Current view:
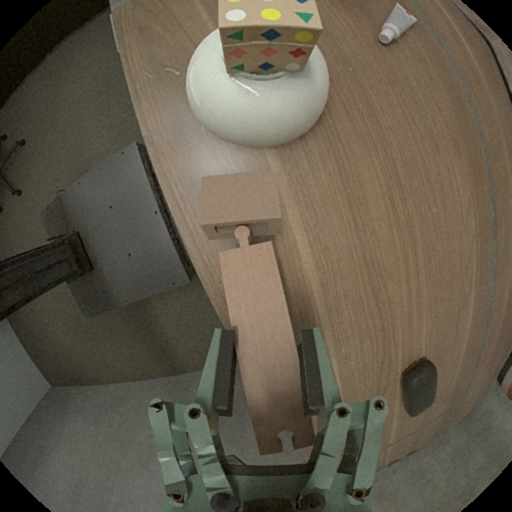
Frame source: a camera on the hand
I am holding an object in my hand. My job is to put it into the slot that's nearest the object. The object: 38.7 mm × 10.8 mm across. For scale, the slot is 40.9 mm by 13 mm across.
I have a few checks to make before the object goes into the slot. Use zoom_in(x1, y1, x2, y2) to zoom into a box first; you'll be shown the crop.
zoom_in(150, 180, 380, 410)
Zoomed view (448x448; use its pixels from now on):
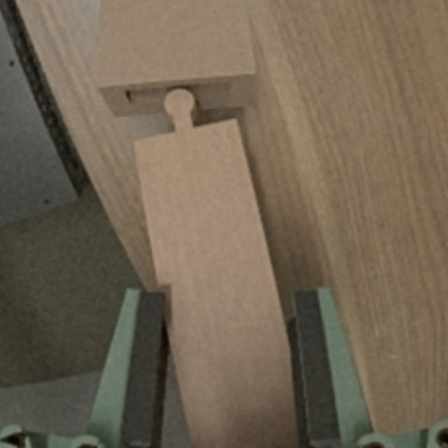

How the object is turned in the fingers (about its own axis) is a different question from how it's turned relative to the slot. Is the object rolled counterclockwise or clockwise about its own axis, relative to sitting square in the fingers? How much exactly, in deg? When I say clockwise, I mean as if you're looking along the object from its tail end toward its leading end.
counterclockwise, 1.7 degrees

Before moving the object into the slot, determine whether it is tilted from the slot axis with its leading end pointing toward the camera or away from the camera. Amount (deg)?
away, 1.2 degrees

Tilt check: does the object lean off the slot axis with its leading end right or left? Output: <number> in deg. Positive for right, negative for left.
-6.7

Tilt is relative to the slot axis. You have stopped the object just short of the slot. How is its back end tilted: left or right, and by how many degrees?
Right, 6.7°

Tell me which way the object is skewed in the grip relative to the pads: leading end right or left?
left

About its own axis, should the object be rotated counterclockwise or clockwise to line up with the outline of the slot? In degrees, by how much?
clockwise, 3.1 degrees

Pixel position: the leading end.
(178, 94)

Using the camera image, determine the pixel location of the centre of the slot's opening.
(178, 93)

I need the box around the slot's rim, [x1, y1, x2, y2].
[124, 81, 231, 104]

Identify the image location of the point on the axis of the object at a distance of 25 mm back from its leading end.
(190, 154)

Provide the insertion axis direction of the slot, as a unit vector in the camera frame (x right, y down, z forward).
[-0.08, -0.94, 0.32]

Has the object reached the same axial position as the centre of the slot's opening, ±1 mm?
yes

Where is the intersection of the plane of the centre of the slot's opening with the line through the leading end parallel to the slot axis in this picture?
(178, 92)
